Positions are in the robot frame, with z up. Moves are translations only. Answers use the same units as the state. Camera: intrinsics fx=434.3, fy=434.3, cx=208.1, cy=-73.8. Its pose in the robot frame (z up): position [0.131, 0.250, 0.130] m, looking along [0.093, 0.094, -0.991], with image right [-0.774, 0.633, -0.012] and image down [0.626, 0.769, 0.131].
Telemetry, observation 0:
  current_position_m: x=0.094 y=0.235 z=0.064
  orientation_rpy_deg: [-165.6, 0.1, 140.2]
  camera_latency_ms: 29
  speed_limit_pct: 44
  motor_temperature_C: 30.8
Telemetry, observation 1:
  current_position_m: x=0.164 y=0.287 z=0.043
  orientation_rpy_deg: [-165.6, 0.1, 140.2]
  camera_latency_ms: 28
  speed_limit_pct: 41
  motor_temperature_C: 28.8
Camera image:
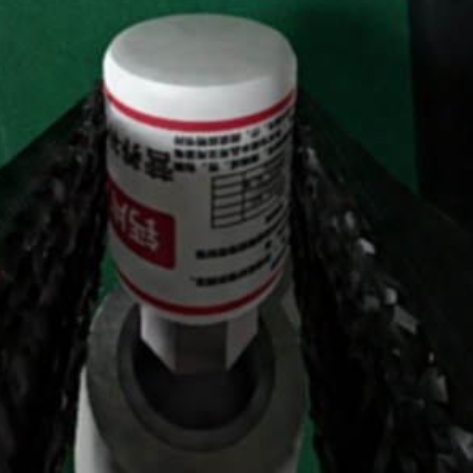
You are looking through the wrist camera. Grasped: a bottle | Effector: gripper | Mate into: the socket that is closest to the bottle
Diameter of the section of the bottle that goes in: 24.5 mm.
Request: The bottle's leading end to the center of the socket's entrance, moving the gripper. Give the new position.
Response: x=0.166 y=0.289 z=0.047
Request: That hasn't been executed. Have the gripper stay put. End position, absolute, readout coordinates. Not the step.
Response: x=0.164 y=0.287 z=0.043
